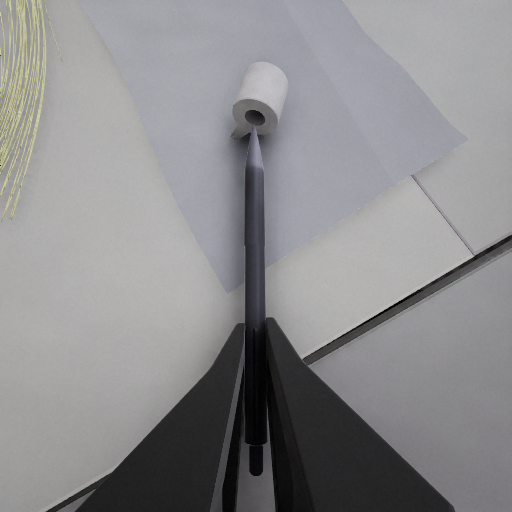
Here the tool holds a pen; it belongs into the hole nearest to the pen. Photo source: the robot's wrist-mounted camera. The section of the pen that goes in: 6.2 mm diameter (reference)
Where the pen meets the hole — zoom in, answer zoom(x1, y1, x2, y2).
zoom(180, 90, 280, 190)
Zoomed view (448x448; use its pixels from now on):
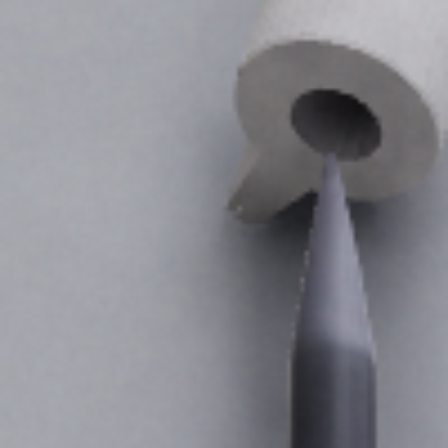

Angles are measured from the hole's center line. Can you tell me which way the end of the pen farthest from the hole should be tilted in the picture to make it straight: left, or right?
Left

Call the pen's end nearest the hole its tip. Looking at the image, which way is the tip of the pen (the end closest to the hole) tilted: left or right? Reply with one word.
left

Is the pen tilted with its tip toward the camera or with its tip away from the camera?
It's tilted 3° with its tip away from the camera.

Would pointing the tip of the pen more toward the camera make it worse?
No

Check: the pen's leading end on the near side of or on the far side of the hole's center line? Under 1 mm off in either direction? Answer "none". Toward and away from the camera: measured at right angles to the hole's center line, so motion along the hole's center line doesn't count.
Far side

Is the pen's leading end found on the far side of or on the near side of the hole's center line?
Far side

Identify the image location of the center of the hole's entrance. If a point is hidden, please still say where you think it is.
(335, 125)

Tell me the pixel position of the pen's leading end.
(330, 154)

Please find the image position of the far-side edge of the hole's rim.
(326, 156)

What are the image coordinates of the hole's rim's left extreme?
(290, 108)

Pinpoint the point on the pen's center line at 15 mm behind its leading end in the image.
(331, 277)

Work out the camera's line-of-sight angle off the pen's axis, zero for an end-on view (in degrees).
50

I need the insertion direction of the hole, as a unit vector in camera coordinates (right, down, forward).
[0.25, -0.93, 0.26]

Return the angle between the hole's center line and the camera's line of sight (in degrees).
51

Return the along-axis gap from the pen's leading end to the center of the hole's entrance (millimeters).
1.9

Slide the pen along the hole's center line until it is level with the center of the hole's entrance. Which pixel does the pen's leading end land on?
(335, 139)
